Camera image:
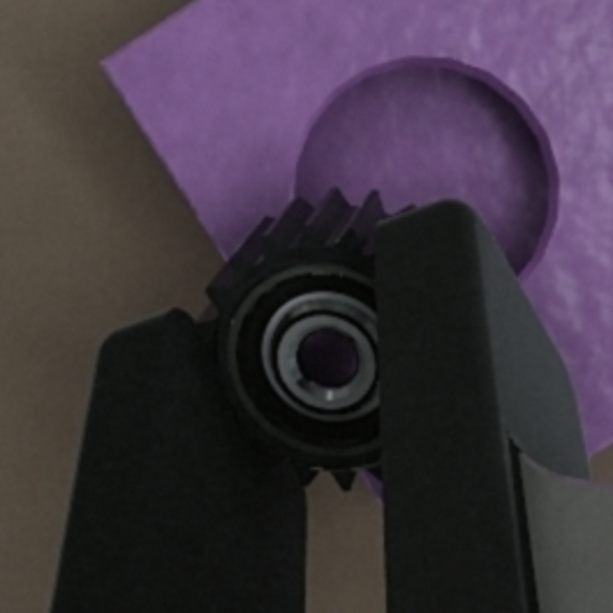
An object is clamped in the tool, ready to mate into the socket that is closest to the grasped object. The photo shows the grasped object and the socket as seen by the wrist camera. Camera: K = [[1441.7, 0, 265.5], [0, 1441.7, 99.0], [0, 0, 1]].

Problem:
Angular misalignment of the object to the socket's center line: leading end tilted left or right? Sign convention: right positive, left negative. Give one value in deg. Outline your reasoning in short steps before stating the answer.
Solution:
Leading end at [354, 308]
10 mm back along its center line: [329, 356]
If it were straight, that would be at [352, 315]
The difference has a component of 24.1 px left
At about 14.12 px/mm, that's 24.1 / 14.12 = 1.7 mm
Its tail end leans asin(1.7 / 10) = 10° that way, so its leading end points right
Final answer: 10
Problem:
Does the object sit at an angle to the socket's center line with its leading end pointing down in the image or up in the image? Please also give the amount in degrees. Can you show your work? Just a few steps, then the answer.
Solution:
Leading end at [354, 308]
10 mm back along its center line: [329, 356]
If it were straight, that would be at [352, 315]
The difference has a component of 42.4 px down in the image
At about 14.26 px/mm, that's 42.4 / 14.26 = 3.0 mm
Its tail end leans asin(3.0 / 10) = 17° that way, so its leading end points up in the image
Final answer: up, 17°
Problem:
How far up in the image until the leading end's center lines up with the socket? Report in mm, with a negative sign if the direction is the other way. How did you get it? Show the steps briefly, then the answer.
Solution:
Leading end at [354, 308], socket at [423, 189]
Gap along the axis ≈ 5.2 mm
Pushed straight in, it lands at [355, 304]
Its miss has a component of 115.3 px down in the image
Scale that way ≈ 12.36 px/mm
Offset = 115.3 / 12.36 = 9.3 mm
Final answer: 9.3
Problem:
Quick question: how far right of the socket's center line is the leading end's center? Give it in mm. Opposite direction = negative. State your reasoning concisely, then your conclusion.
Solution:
Leading end at [354, 308], socket at [423, 189]
Gap along the axis ≈ 5.2 mm
Pushed straight in, it lands at [355, 304]
Its miss has a component of 69.4 px left
Scale that way ≈ 12.33 px/mm
Offset = 69.4 / 12.33 = 5.6 mm
Final answer: -5.6
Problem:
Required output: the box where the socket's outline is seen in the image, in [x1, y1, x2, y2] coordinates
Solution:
[290, 57, 558, 324]
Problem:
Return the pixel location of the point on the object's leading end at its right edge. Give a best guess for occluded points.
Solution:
[484, 316]
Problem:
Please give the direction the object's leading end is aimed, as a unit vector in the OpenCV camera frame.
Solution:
[0.24, -0.21, 0.95]
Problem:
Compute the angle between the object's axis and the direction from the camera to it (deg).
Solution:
23°
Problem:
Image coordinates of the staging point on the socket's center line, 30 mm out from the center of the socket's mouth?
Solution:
[441, 174]
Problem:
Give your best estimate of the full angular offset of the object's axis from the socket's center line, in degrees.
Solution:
20°
